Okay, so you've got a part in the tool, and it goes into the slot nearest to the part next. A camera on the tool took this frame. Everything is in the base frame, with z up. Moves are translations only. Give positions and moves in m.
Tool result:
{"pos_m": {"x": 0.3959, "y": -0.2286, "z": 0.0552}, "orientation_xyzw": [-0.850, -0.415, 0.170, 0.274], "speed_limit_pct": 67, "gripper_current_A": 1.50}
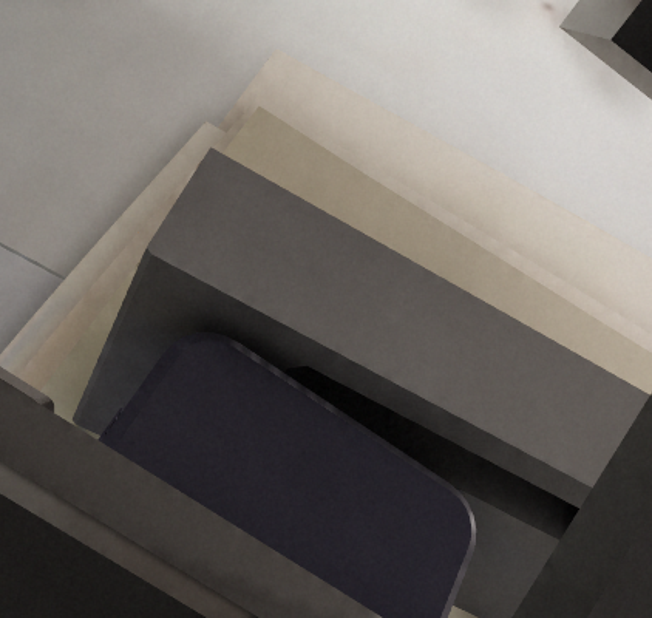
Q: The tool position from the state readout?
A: {"x": 0.3959, "y": -0.2286, "z": 0.0552}

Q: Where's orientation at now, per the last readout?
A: [-0.850, -0.415, 0.170, 0.274]
